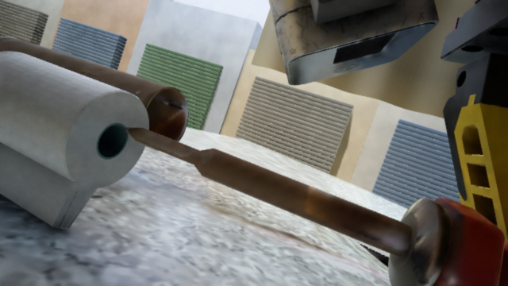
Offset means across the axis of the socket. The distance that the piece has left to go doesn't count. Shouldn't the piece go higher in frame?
No

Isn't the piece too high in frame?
Yes

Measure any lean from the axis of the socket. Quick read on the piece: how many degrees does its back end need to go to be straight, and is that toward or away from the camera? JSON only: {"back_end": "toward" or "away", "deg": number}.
{"back_end": "toward", "deg": 10}
